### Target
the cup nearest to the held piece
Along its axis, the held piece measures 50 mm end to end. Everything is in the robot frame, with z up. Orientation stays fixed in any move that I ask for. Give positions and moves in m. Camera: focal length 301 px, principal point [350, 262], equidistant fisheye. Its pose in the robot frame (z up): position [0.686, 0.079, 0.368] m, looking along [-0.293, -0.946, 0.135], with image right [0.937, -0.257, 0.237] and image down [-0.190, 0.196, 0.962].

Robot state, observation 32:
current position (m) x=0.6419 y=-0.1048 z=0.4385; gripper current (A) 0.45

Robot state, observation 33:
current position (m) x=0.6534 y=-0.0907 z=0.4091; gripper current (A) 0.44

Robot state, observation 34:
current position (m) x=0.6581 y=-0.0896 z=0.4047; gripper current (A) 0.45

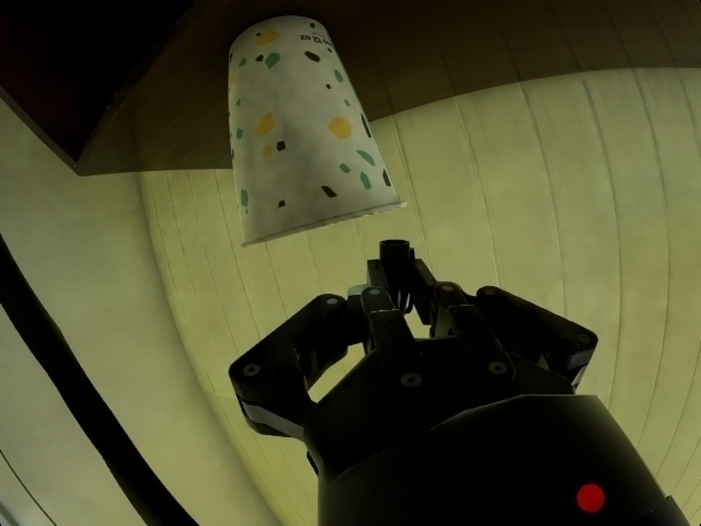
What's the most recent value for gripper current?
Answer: 0.45 A

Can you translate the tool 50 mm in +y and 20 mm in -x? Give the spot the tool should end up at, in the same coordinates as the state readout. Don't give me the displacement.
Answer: x=0.6381 y=-0.0396 z=0.4047
